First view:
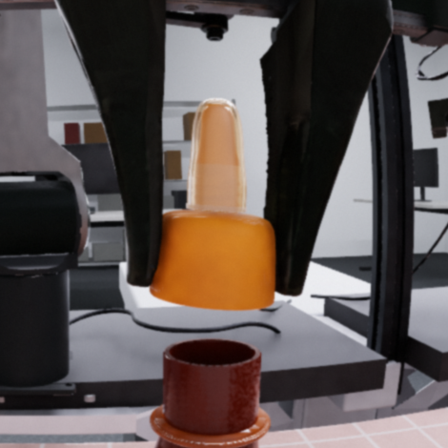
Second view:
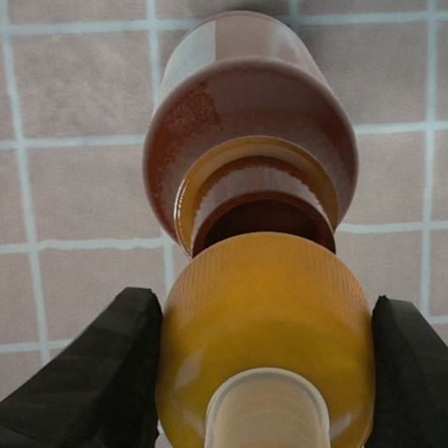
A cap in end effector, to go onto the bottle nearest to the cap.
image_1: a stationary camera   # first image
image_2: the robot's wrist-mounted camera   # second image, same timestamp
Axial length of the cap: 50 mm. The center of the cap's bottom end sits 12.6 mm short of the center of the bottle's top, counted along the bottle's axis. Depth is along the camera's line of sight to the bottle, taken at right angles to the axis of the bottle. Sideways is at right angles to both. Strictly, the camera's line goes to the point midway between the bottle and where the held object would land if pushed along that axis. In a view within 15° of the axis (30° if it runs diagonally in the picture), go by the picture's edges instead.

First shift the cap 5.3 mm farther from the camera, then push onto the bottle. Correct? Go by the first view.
No. That move goes the wrong way. Tilt the cap's rear end 5 degrees left, pivoting on its leading end. Shift the cap 5.3 mm closer to the camera. Then slide it straight on.

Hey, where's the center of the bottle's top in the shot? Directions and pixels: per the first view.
[212, 351]

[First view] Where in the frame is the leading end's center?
[211, 297]

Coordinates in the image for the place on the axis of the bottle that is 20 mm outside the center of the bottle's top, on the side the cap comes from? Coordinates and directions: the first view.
[214, 271]

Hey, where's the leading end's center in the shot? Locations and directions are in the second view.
[267, 325]

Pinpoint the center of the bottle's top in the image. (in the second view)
[264, 258]

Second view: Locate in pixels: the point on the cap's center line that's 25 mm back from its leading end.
[263, 434]

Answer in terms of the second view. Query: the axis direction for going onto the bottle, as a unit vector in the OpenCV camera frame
[-0.09, -0.26, 0.96]

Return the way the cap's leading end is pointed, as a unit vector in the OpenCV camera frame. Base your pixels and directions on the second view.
[0.00, -0.27, 0.96]

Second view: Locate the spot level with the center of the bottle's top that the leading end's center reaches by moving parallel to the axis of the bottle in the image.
[262, 286]

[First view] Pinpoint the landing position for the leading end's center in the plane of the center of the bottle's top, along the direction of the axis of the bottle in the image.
[210, 345]

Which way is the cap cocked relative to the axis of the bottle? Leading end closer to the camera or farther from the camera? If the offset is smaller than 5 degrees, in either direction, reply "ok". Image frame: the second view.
ok
